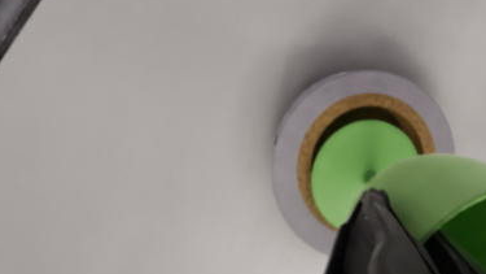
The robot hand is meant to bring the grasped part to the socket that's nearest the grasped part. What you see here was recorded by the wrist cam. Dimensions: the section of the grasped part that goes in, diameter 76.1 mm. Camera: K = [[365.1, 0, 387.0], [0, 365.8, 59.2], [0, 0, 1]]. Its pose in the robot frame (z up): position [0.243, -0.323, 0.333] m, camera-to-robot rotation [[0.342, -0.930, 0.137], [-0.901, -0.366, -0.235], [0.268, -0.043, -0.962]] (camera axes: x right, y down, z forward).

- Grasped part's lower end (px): (367, 175)
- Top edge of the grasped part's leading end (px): (367, 119)
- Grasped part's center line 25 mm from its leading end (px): (377, 186)
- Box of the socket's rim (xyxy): [310, 106, 424, 223]
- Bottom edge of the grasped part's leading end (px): (367, 232)
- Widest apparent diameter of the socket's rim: 120 px
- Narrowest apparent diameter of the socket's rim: 111 px
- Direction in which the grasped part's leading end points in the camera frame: [-0.29, 0.04, 0.96]
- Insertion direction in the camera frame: [-0.27, 0.04, 0.96]
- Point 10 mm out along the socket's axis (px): (373, 167)
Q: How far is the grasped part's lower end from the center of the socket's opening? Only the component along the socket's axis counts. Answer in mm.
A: Hard to tell at this size: about 0 to 14 mm. A closer look would settle it.
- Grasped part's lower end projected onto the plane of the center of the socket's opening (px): (366, 174)
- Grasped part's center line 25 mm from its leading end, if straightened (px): (376, 186)
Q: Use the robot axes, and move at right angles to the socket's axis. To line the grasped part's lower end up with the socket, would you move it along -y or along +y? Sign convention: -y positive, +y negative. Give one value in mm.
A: 0
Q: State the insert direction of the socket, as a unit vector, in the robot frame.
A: [0.00, 0.00, -1.00]
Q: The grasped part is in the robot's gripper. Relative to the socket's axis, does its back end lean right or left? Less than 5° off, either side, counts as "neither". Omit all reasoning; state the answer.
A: neither
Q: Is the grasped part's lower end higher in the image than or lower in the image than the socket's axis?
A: Lower
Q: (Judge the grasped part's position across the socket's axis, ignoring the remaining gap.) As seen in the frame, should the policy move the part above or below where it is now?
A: Above
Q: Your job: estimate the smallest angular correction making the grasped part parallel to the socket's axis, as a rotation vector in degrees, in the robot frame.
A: [-1, 0, 0]
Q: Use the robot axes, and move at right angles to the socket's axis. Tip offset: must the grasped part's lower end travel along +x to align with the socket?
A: Yes
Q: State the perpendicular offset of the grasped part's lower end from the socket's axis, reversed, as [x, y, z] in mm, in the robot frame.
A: [7.1, 0.3, 0.0]
